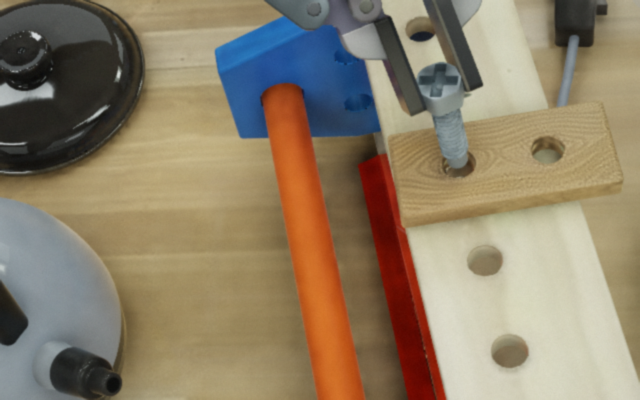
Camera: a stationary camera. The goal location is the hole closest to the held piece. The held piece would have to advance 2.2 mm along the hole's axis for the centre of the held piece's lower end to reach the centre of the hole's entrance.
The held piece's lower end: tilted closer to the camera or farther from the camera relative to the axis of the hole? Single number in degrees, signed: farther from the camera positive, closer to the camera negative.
-2

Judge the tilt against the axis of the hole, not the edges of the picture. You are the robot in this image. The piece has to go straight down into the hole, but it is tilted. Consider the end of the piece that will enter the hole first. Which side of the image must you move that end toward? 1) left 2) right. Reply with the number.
1

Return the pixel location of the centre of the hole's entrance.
(458, 163)

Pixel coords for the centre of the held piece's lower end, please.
(457, 160)

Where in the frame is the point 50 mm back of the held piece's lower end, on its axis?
(439, 84)

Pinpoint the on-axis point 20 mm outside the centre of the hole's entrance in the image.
(456, 135)

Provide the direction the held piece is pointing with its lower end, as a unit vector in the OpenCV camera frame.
[0.22, 0.55, 0.81]

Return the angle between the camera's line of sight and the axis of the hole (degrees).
33°

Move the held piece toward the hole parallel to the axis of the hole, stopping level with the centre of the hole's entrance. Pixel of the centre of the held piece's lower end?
(457, 163)

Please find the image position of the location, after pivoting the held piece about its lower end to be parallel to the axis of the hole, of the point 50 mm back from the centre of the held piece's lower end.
(451, 87)

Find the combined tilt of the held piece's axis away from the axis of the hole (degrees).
6°
